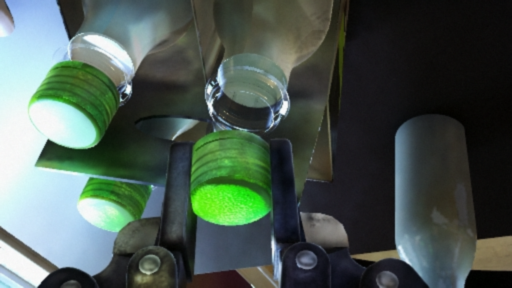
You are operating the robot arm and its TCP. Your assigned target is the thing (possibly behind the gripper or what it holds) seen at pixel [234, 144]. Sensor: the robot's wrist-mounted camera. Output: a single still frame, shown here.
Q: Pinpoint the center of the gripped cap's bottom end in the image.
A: [231, 156]
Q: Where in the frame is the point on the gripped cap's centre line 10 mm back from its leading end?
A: [231, 182]
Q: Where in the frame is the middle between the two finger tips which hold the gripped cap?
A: [232, 159]
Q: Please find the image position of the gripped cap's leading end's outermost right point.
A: [271, 161]
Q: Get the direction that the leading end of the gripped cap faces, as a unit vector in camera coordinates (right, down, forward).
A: [-0.03, -0.75, 0.66]
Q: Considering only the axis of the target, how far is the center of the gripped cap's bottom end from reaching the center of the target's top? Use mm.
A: 5 mm
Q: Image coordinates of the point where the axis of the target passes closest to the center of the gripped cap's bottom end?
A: [231, 156]
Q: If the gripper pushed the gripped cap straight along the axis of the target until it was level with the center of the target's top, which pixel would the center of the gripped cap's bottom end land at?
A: [234, 144]
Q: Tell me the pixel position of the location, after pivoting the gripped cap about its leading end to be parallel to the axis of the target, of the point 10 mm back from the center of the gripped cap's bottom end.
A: [224, 181]
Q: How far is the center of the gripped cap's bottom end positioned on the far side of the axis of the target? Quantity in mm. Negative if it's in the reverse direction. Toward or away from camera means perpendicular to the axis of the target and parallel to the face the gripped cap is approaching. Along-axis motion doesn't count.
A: 0
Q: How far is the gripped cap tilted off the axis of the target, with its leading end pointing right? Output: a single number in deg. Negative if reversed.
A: -11.9
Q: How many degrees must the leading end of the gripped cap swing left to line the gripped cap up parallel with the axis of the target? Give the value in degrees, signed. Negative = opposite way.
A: -11.9
